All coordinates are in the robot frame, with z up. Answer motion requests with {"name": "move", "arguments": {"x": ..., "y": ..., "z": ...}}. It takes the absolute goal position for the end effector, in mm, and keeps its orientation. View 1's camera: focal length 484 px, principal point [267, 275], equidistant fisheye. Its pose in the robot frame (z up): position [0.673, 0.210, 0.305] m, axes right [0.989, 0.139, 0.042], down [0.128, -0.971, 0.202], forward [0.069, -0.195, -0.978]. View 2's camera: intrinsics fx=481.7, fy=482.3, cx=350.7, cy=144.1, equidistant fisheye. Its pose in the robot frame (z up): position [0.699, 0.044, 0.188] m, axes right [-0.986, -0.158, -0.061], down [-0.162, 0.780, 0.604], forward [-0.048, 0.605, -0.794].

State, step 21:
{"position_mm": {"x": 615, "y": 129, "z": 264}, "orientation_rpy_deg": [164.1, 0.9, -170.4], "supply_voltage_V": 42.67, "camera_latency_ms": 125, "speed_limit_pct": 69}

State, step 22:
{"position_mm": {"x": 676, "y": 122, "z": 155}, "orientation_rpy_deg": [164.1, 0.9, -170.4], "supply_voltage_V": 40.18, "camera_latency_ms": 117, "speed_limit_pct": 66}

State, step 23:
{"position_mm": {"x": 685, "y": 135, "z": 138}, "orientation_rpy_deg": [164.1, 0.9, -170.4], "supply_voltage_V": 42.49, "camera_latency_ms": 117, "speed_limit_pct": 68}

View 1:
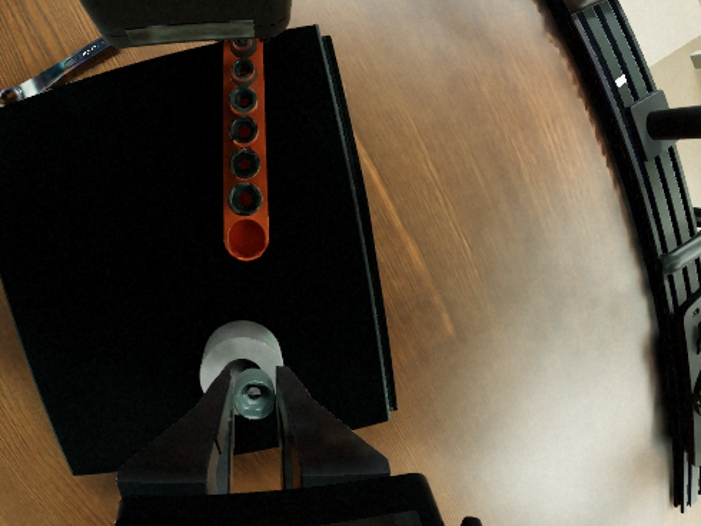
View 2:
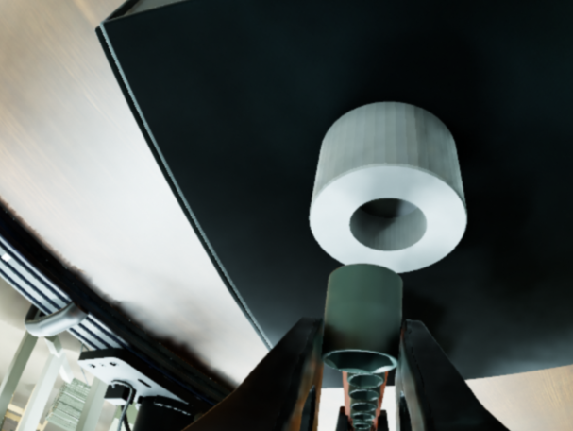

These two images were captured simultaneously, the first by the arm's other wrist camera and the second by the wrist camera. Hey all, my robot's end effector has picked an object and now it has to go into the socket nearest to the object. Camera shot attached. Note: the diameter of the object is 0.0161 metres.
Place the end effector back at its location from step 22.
{"name": "move", "arguments": {"x": 676, "y": 122, "z": 155}}
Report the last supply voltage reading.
42.49 V
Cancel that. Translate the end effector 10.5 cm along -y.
{"name": "move", "arguments": {"x": 685, "y": 30, "z": 138}}
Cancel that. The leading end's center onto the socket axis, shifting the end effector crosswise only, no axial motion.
{"name": "move", "arguments": {"x": 681, "y": 132, "z": 138}}
